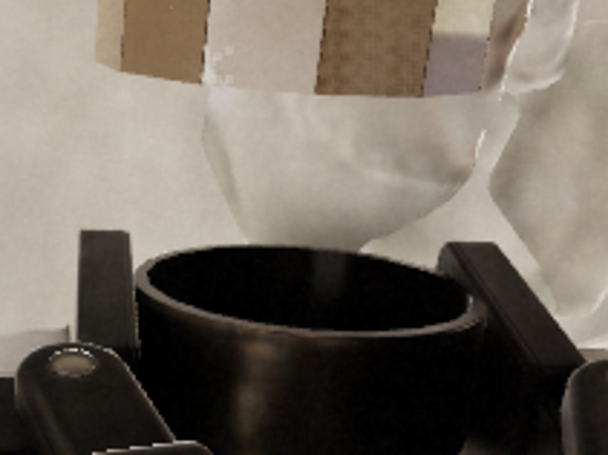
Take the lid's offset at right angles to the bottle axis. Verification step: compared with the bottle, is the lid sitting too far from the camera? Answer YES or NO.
YES
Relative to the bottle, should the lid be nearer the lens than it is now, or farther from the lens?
Nearer
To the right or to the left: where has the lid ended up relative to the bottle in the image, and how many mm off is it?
To the right, 5.2 mm
